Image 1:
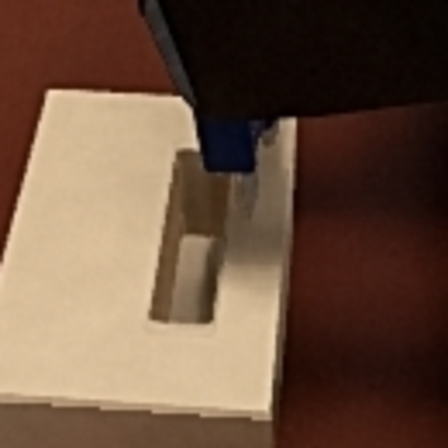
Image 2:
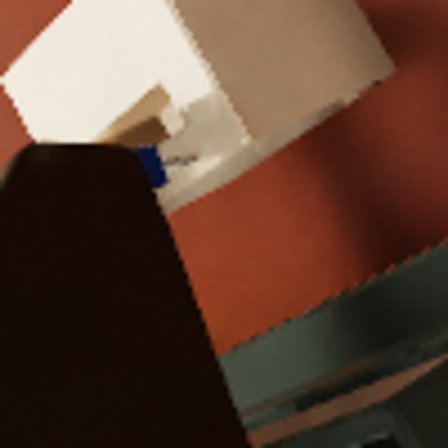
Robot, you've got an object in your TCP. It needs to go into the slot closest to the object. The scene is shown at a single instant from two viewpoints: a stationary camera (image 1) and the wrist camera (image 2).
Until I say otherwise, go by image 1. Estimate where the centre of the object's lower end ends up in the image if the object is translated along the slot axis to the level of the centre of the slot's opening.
[261, 190]
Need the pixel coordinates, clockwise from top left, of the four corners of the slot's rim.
[176, 148], [233, 151], [212, 325], [147, 321]
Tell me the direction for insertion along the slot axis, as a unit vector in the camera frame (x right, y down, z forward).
[0.01, 0.63, 0.78]
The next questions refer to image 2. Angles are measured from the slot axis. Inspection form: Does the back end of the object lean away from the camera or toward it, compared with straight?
The back end leans 6° toward the camera.
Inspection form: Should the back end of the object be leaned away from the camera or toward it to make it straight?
The back end should be leaned 6° away from the camera.
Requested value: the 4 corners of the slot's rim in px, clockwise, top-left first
[80, 149], [160, 80], [185, 124], [102, 189]
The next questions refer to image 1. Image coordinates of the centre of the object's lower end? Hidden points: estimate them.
[261, 172]
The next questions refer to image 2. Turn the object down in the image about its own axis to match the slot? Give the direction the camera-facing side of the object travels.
No
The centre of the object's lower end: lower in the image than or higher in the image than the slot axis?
Lower
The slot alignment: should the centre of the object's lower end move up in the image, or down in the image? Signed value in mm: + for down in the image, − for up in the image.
-4.7
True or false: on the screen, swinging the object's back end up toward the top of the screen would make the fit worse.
True
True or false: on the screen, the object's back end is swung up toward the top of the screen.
True
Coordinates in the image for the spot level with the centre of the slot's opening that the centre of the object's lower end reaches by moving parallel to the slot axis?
[178, 164]
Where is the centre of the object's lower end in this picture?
[162, 172]
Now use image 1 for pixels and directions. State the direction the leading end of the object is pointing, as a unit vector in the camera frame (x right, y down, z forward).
[0.12, 0.71, 0.69]
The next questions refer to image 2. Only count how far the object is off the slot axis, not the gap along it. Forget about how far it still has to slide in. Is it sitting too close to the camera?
Yes
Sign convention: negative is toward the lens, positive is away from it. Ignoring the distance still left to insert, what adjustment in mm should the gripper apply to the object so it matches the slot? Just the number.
5.9
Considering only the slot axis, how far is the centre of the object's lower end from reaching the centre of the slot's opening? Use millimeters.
2.2 mm
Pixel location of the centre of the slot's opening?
[130, 137]
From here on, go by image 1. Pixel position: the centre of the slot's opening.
[193, 231]
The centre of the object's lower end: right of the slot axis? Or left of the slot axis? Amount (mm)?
Right, 5.9 mm
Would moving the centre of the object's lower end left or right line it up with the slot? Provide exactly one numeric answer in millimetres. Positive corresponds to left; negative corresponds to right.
5.9
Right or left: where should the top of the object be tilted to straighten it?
right
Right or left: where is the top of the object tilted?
left
